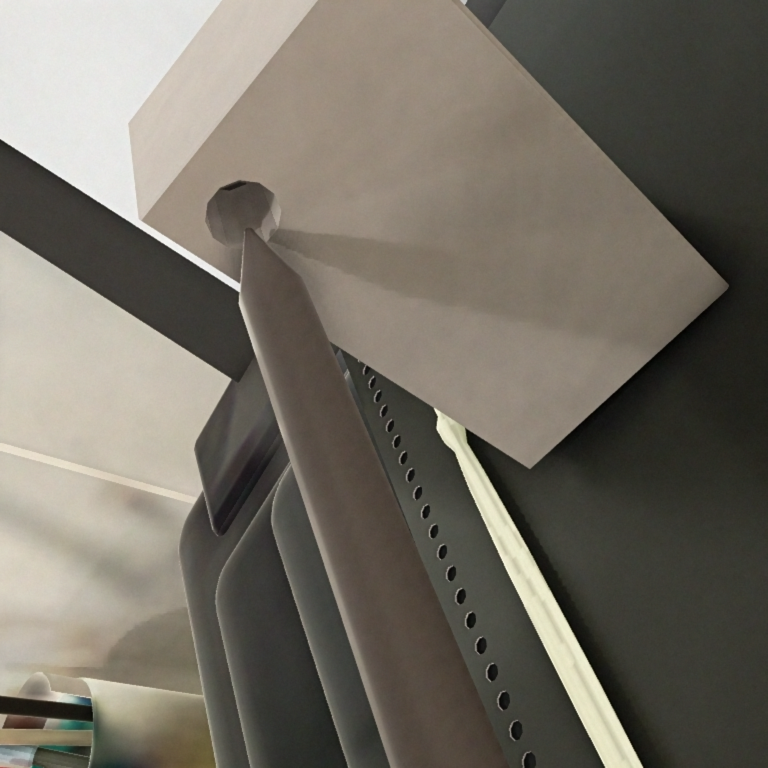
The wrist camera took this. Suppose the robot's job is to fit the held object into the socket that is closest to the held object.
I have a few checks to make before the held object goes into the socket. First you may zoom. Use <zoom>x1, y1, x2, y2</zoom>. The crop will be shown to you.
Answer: <zoom>100, 120, 350, 370</zoom>
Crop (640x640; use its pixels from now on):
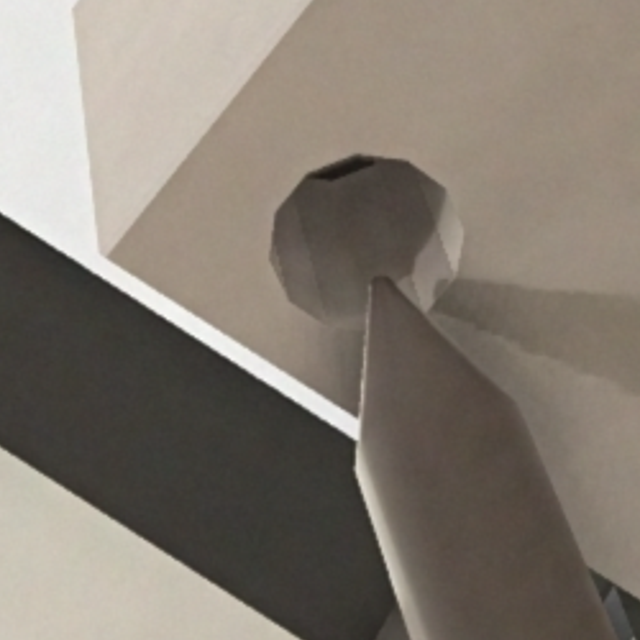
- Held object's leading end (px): (379, 281)
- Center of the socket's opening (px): (367, 245)
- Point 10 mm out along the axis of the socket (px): (396, 338)
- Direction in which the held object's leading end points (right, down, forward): [-0.31, -0.66, 0.68]

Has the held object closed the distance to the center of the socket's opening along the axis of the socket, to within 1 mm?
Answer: Yes
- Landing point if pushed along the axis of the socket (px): (378, 276)

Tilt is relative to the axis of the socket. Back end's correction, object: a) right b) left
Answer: b

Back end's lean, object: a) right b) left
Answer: a

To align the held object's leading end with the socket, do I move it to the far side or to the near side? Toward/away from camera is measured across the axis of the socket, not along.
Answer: Near side

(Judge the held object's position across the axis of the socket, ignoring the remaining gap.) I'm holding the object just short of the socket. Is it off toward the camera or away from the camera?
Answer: It's off away from the camera.

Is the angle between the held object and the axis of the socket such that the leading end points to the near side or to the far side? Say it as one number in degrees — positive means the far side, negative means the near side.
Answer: -7

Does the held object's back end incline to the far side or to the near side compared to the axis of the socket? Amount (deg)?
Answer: Far side, 7°
